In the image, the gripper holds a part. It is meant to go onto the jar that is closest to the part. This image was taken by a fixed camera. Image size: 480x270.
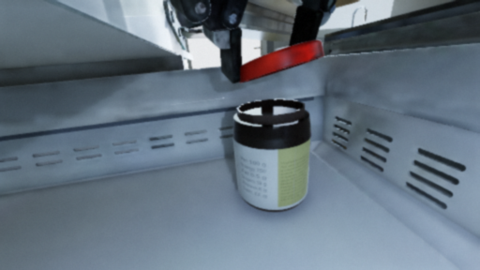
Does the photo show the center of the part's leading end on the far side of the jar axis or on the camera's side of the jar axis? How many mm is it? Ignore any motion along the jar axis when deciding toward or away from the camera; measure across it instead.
Unclear from this view: probably between 13.0 mm to the camera's side and 3.0 mm to the far side. A closer look or another angle would help.

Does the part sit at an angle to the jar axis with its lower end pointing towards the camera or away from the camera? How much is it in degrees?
Towards, 5 degrees

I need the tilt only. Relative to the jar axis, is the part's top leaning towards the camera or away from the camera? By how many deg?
Away, 5 degrees

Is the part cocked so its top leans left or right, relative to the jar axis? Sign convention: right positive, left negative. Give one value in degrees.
-13

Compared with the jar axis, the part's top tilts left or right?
Left

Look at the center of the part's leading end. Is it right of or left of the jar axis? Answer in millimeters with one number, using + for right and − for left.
7.5

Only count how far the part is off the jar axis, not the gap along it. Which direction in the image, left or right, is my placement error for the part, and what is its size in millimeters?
Right, 7.5 mm
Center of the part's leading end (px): (279, 70)
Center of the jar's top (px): (270, 105)
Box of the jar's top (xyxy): [236, 98, 305, 114]
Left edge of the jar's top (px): (237, 106)
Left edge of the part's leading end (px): (240, 83)
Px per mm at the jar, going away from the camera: 0.3
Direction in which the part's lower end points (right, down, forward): [0.29, 0.93, 0.24]
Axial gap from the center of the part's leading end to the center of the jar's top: 27.6 mm
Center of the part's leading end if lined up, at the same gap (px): (269, 71)
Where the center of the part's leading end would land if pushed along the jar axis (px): (279, 106)
